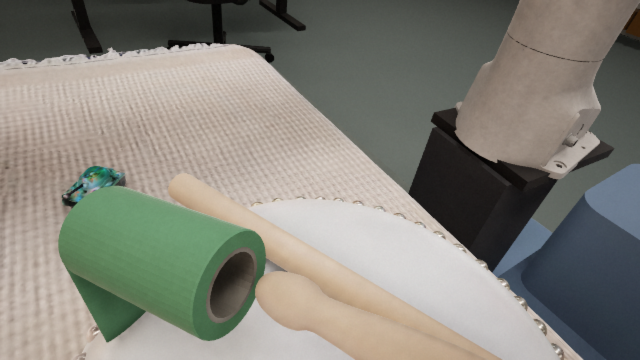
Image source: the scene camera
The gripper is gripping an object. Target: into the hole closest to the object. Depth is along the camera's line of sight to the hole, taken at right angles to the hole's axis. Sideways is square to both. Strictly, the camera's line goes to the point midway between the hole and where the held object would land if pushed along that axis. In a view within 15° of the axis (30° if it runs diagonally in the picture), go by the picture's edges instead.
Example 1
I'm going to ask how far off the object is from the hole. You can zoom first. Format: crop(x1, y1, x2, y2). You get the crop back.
crop(190, 90, 460, 360)
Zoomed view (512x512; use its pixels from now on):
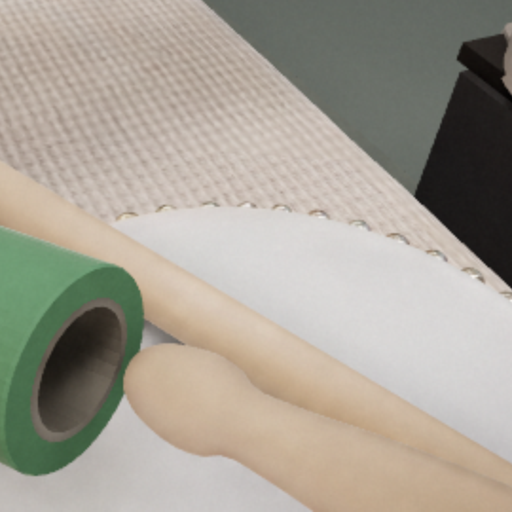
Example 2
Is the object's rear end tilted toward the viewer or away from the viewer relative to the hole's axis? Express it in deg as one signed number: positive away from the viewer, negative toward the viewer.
+9
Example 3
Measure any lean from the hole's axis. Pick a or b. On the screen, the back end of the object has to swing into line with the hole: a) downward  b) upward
b
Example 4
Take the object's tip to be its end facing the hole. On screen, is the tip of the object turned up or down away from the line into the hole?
up
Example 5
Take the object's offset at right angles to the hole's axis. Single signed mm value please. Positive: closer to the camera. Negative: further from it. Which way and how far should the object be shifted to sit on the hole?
1.7
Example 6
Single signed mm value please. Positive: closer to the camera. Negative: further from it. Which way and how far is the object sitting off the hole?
-1.7
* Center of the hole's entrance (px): [83, 368]
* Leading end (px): [130, 366]
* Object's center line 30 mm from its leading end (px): [325, 464]
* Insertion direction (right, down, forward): [-0.89, -0.22, 0.40]
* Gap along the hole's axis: 6.0 mm
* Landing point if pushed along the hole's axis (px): [97, 353]
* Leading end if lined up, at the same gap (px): [117, 383]
